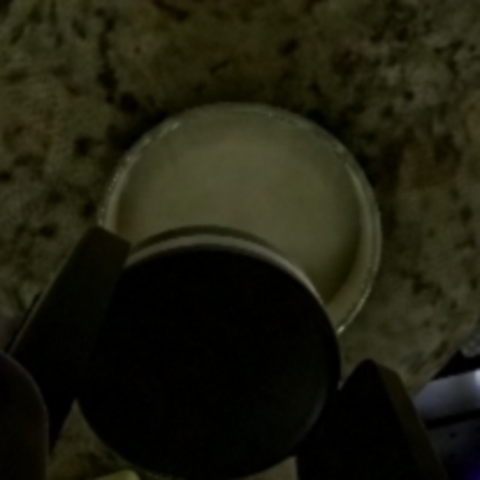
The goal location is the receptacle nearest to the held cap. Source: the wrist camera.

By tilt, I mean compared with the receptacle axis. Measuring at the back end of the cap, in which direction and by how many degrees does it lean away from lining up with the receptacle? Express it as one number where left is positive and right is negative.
-6°
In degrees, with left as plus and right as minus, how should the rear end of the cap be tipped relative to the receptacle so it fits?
+6°
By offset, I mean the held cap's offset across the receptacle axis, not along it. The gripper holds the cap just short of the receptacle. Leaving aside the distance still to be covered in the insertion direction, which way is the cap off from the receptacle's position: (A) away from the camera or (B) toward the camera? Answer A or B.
B
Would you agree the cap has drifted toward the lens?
Yes
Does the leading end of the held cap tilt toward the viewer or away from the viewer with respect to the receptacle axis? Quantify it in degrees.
away, 2°
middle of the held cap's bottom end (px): (203,341)
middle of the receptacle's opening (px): (237,250)
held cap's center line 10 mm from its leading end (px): (206,372)
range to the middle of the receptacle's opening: 14.1 cm
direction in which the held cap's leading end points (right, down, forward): [-0.12, -0.32, 0.94]
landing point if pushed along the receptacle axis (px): (217,238)
